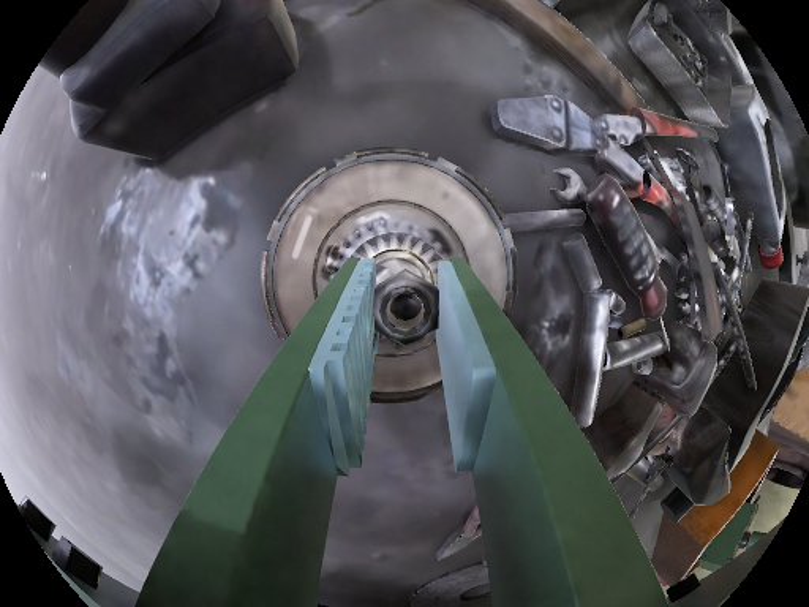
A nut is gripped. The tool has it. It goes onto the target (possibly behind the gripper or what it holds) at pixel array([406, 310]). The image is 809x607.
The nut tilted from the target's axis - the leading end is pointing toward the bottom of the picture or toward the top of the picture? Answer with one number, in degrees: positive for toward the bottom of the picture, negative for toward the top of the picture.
0

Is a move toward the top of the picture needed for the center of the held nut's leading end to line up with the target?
no

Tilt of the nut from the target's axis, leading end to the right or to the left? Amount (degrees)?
right, 7°
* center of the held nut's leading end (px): (405,304)
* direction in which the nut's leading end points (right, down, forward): [0.01, -0.21, 0.98]
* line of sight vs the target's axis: 15°
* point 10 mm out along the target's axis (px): (411,319)
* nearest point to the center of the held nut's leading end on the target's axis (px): (407,311)
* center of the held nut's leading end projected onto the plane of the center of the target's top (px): (404,303)
